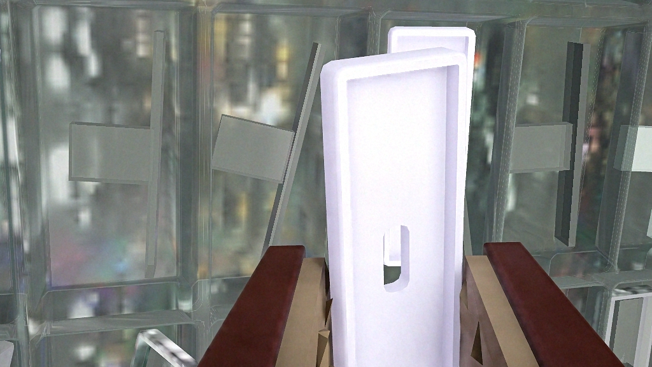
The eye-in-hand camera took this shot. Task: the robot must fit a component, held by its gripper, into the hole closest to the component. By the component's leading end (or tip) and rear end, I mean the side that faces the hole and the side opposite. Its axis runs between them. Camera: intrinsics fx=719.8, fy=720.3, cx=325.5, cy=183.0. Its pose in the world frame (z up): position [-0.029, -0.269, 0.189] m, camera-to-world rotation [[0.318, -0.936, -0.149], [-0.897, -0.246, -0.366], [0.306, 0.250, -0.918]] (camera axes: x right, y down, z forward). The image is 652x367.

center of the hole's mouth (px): (288, 160)
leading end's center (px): (388, 252)
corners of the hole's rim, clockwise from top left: (212, 2), (370, 9), (352, 294), (209, 306)
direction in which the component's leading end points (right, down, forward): [-0.39, -0.31, 0.87]
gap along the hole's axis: 36.5 mm
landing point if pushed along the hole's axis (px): (285, 161)

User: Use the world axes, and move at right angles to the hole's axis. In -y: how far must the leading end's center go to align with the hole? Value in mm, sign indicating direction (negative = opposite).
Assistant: +0.4

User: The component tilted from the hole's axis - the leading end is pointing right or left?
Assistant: left

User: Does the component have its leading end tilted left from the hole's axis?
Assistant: yes

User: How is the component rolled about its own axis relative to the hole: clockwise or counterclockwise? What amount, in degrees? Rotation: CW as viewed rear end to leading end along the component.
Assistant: 7° counterclockwise

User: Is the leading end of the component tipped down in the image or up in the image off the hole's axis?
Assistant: up

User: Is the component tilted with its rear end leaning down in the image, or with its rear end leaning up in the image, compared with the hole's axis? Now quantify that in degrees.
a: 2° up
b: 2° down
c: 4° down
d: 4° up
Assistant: c

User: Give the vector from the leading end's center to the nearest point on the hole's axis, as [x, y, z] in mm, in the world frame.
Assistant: [0.3, -0.4, 0.0]

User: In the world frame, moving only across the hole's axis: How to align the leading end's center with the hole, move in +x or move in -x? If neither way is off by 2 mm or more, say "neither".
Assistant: neither

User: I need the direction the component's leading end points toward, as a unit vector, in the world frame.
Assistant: [0.04, 0.11, -0.99]

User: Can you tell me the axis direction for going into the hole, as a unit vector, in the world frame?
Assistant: [0.00, 0.00, -1.00]
